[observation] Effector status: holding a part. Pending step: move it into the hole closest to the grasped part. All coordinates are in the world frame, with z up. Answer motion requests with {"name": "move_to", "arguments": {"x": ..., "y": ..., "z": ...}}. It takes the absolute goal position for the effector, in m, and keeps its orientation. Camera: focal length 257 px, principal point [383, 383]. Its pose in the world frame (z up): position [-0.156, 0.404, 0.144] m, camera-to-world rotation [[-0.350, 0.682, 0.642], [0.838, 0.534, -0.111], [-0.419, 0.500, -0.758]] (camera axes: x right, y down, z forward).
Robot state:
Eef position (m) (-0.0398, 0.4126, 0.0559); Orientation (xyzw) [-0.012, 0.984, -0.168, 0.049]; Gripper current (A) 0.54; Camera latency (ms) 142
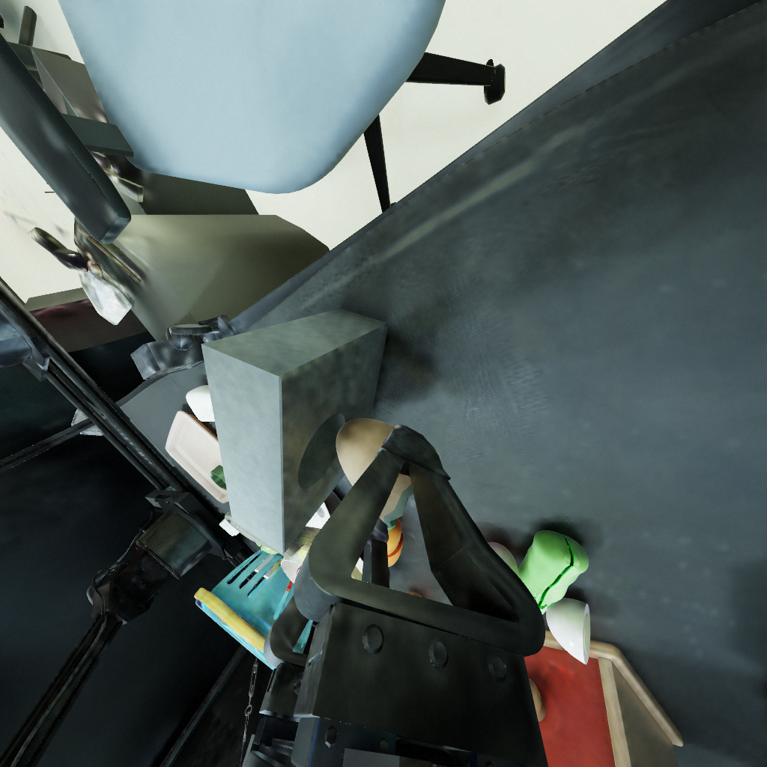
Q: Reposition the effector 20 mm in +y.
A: {"name": "move_to", "arguments": {"x": -0.0398, "y": 0.4326, "z": 0.0559}}
